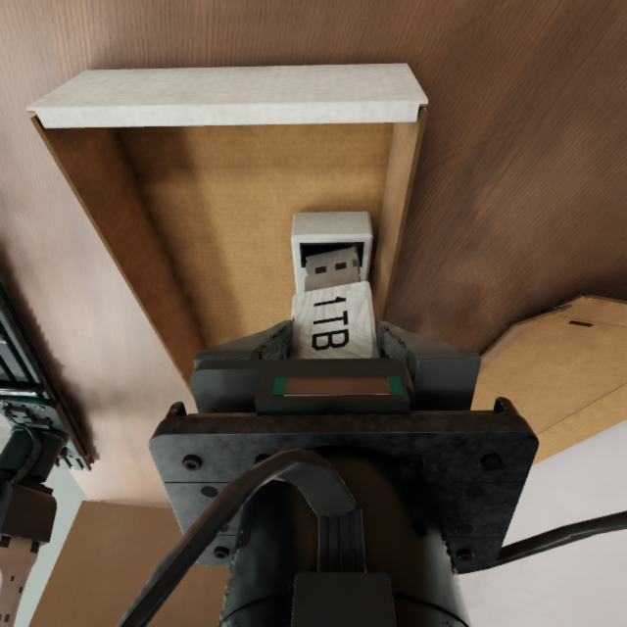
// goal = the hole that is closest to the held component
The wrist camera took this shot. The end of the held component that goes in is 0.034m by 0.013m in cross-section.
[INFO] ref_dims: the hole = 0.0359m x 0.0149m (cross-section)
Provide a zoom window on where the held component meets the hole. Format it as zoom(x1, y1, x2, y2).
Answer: zoom(240, 200, 400, 360)
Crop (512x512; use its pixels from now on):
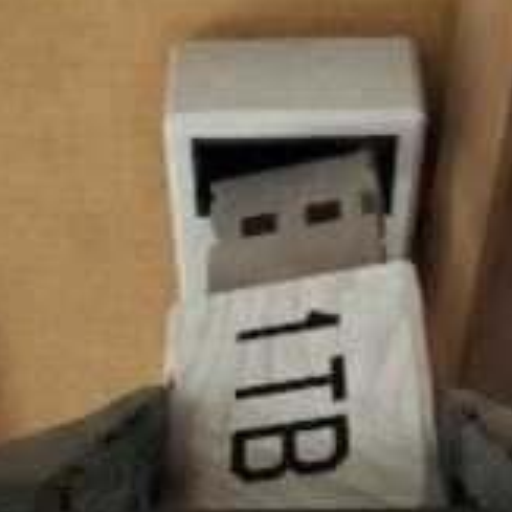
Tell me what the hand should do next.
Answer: Turn the held component 14 degrees clockwise, as seen from its rear end. Then push it straight in.
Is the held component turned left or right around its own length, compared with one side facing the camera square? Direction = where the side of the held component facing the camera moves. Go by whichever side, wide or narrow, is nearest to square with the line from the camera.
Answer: left
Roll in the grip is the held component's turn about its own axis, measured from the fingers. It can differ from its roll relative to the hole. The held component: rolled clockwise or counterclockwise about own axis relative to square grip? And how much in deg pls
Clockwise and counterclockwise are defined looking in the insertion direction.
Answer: counterclockwise, 12 degrees
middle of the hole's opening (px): (293, 178)
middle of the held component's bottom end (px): (296, 184)
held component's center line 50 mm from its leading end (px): (301, 361)
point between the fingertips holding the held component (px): (302, 421)
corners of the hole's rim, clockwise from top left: (200, 145), (388, 142), (382, 209), (204, 211)
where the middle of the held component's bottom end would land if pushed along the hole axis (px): (296, 178)
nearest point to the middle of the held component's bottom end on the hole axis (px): (293, 184)
